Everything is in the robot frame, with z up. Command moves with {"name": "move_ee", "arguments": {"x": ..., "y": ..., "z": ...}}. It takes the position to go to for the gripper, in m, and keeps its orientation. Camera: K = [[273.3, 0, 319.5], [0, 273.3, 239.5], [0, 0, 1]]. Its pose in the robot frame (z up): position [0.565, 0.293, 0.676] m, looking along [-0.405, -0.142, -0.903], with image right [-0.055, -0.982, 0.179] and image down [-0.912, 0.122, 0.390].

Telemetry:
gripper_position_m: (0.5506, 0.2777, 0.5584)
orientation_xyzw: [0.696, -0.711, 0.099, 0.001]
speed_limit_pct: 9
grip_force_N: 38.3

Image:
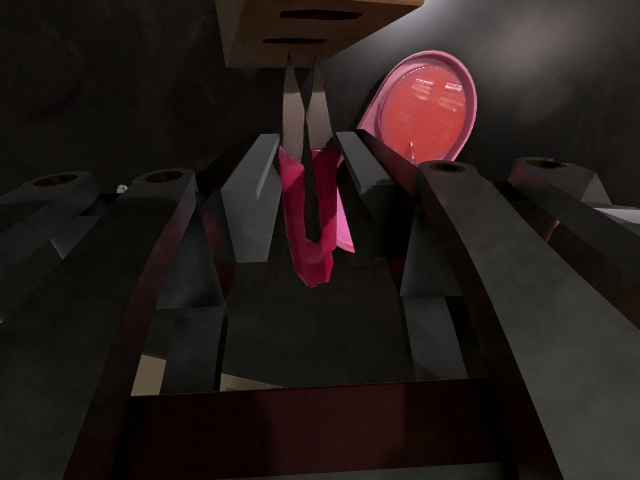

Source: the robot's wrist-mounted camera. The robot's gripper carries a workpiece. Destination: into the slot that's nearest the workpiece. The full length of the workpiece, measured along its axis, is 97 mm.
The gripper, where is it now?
(0.5506, 0.2777, 0.5584)
